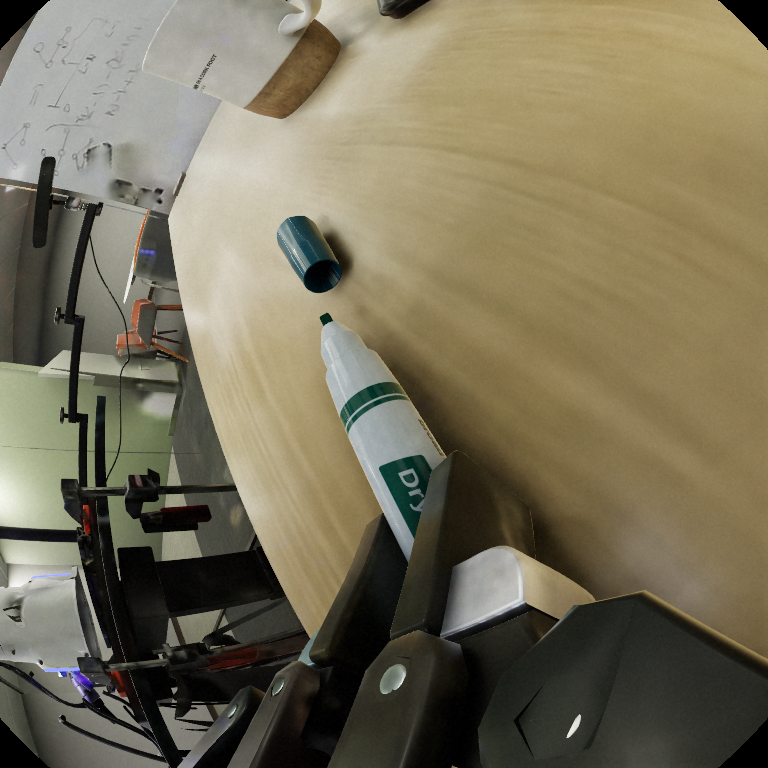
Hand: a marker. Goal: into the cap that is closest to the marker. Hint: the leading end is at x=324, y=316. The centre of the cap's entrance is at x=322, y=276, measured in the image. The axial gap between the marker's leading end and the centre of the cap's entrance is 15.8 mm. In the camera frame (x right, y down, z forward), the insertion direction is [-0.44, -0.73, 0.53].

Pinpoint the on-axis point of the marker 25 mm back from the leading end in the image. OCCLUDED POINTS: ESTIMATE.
x=354, y=372

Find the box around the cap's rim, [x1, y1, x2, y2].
[304, 260, 340, 292]

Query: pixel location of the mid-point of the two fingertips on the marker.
x=446, y=516

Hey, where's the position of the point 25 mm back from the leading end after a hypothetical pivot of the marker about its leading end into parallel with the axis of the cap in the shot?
x=355, y=372

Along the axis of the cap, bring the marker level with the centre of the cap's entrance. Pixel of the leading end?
x=310, y=288

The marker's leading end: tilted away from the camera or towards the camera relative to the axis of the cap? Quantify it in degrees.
1 degree away

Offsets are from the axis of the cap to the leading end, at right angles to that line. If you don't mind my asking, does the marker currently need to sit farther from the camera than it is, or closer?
closer

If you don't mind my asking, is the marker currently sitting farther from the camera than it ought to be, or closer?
farther

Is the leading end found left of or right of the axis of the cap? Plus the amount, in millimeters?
5.9 mm left

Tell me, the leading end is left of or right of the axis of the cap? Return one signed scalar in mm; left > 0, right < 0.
5.9

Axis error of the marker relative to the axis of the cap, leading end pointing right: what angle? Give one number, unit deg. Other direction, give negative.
1
